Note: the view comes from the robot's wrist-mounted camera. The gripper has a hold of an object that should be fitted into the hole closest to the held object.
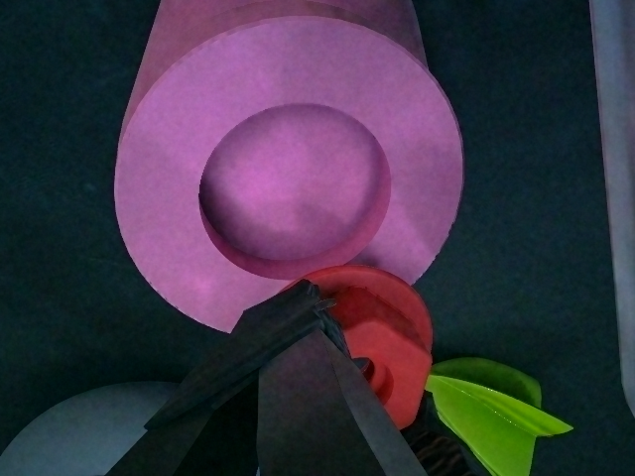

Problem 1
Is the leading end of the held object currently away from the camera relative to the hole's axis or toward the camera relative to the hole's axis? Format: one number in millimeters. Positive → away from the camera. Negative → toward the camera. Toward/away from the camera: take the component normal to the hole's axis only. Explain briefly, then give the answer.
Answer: Leading end at (339, 347), hole at (297, 196)
Gap along the axis ≈ 14.8 mm
Pushed straight in, it lands at (323, 302)
Its miss has a component of 108.4 px away from the camera
Scale that way ≈ 4.48 px/mm
Offset = 108.4 / 4.48 = 24.2 mm
=> 24.2

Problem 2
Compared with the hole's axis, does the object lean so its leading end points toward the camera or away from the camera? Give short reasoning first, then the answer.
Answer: Leading end at (339, 347)
10 mm back along its center line: (353, 379)
If it were straight, that would be at (351, 382)
The difference has a component of 2.1 px toward the camera
At about 4.48 px/mm, that's 2.1 / 4.48 = 0.5 mm
Its back end leans asin(0.5 / 10) = 3° that way, so its leading end points away from the camera
=> away

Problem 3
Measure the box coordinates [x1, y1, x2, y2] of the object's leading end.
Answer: [244, 262, 430, 423]
